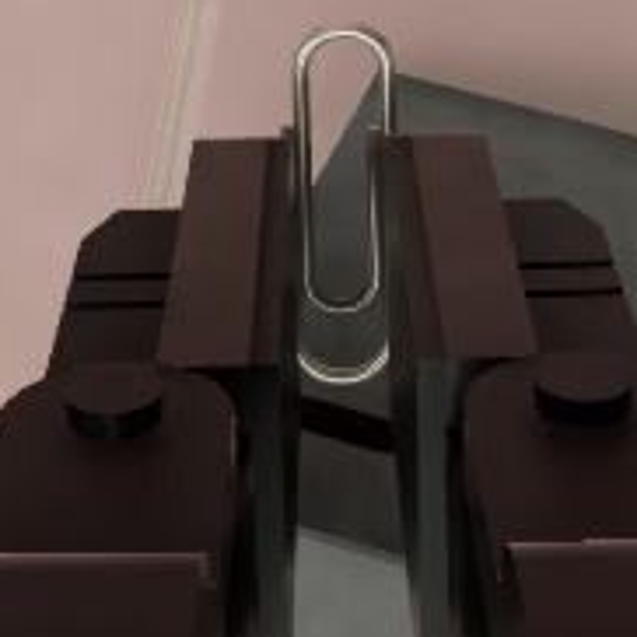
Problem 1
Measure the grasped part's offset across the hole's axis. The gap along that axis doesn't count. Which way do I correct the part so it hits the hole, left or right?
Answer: left

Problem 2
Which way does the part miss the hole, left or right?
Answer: right

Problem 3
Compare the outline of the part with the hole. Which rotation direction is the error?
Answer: Counterclockwise

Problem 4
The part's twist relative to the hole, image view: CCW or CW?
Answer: CCW

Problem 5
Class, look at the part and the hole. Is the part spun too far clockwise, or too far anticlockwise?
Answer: anticlockwise

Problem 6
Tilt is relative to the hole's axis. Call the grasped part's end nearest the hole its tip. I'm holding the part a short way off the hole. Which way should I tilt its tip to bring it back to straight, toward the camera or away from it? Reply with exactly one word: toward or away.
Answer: toward

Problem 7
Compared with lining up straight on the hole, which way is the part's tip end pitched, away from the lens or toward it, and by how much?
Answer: Away from the lens, 3°

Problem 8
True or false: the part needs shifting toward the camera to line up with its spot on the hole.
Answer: False

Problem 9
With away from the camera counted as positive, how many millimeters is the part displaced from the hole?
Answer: -5.2 mm

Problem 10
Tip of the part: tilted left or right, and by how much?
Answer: Right by 11°

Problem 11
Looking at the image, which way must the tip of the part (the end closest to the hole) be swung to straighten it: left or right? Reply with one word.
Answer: left
